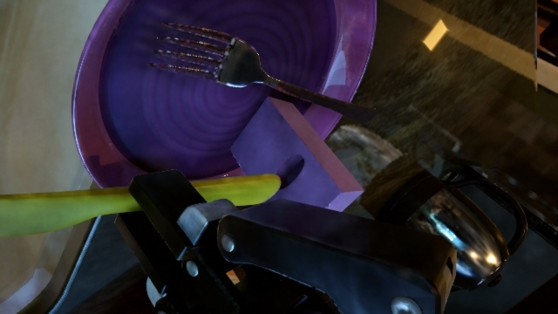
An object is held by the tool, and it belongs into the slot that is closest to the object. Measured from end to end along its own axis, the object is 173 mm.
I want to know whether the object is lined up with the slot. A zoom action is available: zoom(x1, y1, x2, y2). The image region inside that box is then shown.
zoom(190, 90, 340, 240)
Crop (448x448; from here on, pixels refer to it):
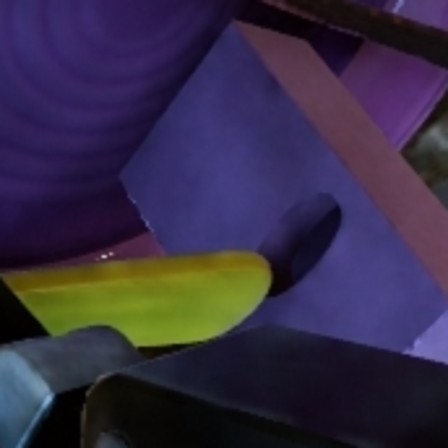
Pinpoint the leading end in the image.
[257, 294]
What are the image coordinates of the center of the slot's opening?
[294, 245]
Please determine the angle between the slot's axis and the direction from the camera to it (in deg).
37
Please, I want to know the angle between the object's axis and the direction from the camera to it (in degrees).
44
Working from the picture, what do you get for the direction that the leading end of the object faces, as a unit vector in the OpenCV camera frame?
[0.68, 0.02, 0.73]
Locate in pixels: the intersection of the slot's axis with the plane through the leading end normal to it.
[263, 244]
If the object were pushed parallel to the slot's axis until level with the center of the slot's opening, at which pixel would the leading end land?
[288, 292]
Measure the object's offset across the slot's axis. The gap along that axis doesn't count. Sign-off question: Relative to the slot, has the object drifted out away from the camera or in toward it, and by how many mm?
Out away from the camera, 1.7 mm
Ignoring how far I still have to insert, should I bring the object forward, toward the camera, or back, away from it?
I should bring it forward.
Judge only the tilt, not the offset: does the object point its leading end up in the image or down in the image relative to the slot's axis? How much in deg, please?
1 degree up
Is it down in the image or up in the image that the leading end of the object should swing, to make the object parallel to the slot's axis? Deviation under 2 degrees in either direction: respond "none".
none
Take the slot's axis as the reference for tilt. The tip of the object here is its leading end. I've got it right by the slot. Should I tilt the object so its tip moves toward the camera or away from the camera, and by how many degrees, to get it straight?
Tip away from the camera, 4°
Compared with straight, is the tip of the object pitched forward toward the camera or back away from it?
The tip is pitched forward toward the camera.
